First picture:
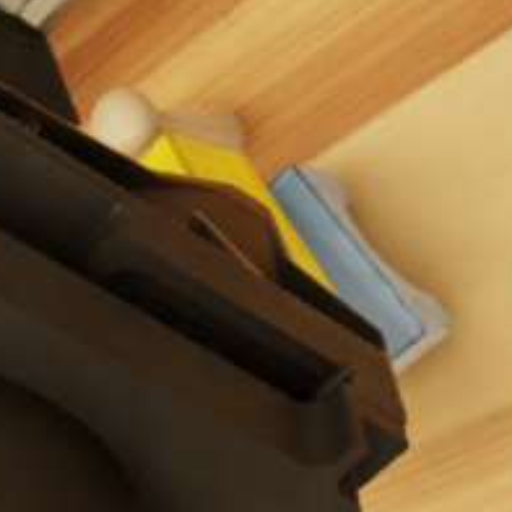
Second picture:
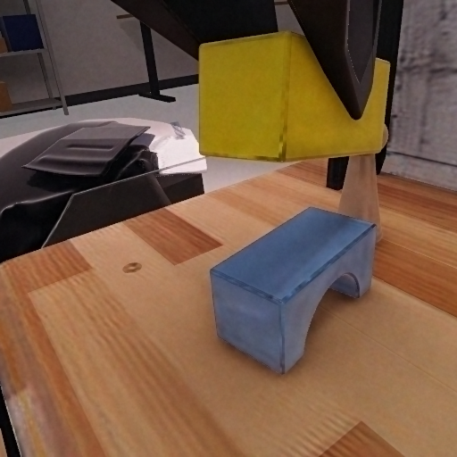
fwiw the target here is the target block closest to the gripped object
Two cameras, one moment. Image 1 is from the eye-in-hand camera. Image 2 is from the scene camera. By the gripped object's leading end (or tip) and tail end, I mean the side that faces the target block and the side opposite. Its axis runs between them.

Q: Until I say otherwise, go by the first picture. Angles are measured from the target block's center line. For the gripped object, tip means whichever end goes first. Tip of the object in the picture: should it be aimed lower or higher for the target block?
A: higher

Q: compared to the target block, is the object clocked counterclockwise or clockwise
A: counterclockwise

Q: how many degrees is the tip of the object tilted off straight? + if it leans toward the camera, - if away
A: +12°
